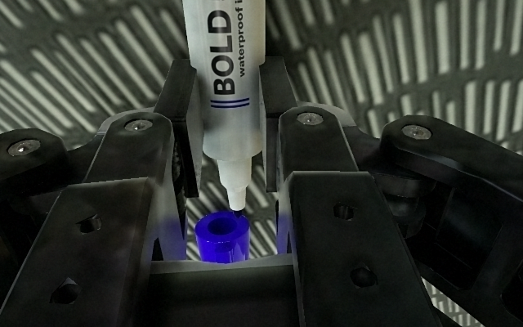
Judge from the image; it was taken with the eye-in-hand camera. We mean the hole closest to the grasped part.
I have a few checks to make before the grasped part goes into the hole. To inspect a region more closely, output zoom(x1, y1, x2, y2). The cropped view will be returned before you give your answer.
zoom(190, 160, 290, 260)
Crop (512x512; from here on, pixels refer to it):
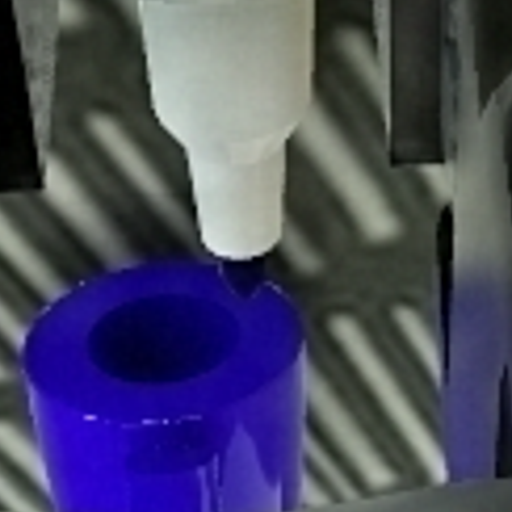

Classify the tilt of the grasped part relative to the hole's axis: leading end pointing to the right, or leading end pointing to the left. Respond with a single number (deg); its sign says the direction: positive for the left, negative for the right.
0

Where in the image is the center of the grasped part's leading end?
(245, 298)

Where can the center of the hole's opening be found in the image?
(163, 339)

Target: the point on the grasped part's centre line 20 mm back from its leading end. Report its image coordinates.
(233, 123)

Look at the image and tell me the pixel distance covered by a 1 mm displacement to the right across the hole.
12.5

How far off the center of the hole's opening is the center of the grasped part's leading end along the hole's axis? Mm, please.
5.0 mm

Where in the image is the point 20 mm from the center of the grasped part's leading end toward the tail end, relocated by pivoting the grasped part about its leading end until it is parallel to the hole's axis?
(235, 122)

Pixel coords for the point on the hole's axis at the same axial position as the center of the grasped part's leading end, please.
(158, 300)

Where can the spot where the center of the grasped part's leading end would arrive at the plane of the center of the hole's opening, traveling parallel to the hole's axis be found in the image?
(248, 337)

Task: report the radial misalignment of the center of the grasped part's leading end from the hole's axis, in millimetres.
6.9
